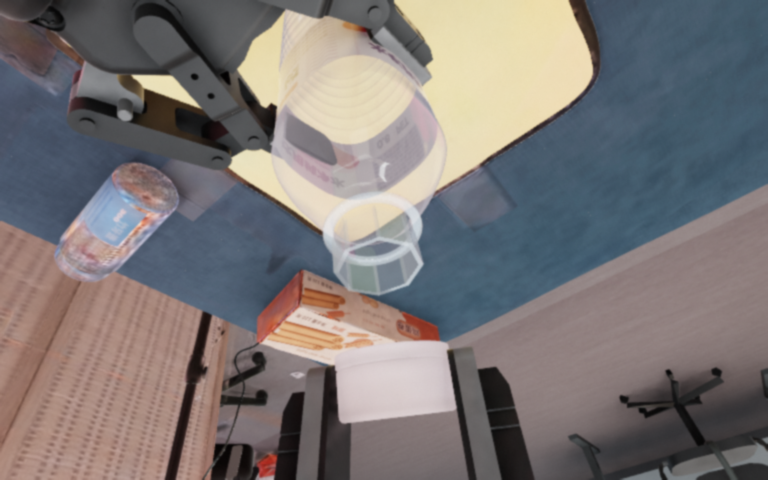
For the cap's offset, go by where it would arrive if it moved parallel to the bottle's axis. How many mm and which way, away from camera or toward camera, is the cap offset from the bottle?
12 mm away from the camera.
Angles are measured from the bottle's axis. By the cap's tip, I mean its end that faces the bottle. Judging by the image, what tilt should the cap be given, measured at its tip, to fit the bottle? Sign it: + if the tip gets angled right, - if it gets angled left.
-2°
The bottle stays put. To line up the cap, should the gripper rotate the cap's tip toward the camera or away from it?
Rotate the tip 21° away from the camera.
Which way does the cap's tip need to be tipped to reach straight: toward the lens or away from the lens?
Away from the lens, by 21°.
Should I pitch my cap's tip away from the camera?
Yes.
